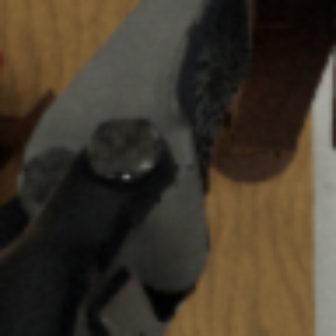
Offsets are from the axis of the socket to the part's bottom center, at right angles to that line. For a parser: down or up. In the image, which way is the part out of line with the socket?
down
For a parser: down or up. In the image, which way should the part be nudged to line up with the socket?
up
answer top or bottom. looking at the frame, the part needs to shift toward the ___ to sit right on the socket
top
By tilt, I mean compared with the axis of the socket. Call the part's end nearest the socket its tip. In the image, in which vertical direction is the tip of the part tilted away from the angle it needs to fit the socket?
Down
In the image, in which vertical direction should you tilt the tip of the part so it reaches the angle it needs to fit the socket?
Up
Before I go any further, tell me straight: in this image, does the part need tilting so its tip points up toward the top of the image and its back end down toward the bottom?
Yes
